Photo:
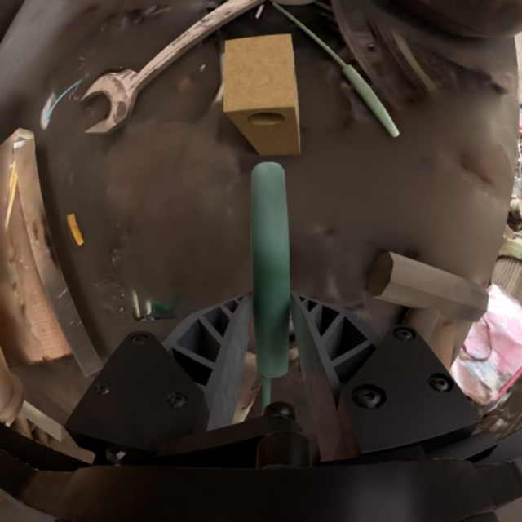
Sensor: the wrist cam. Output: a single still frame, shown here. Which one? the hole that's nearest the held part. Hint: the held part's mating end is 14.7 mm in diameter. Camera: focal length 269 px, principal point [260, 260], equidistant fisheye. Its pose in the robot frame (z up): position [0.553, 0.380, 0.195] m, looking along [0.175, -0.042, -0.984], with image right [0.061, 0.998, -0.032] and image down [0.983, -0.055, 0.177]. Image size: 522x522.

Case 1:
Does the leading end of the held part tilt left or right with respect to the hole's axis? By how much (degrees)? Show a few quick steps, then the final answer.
Leading end at [267, 163]
50 mm back along its center line: [270, 280]
If it were straight, that would be at [269, 277]
The difference has a component of 0.9 px right
At about 2.31 px/mm, that's 0.9 / 2.31 = 0.4 mm
Its tail end leans asin(0.4 / 50) = 0° that way
Answer: 0 deg
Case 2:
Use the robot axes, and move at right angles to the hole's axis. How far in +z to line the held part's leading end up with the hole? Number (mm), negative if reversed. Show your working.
Move right ≈ -0.3 mm, along [0.05, 1.00, -0.01]
Move away from the camera ≈ -0.8 mm, along [0.00, -0.01, -1.00]
z: -0.3 × -0.01 + -0.8 × -1.0 = 0.8 mm
Answer: 0.8
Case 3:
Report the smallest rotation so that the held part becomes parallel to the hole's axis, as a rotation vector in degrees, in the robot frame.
[0, 7, -1]
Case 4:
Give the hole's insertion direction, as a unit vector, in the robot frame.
[-1.00, 0.05, 0.00]
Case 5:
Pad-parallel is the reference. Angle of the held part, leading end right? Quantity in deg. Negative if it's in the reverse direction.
0
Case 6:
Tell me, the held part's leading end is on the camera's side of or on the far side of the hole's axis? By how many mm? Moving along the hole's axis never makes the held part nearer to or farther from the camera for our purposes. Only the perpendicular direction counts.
Far side, 0.8 mm
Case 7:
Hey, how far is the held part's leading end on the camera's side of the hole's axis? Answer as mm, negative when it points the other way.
-0.8
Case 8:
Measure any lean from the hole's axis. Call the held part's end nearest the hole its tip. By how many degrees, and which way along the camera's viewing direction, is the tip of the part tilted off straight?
7° away from the camera
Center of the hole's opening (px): [266, 118]
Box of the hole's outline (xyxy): [246, 112, 285, 124]
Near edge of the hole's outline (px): [266, 112]
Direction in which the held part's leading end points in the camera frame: [-0.02, -1.00, -0.05]
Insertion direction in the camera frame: [-0.01, -0.98, -0.18]
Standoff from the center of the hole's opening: 20.6 mm
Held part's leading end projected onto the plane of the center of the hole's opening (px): [267, 119]
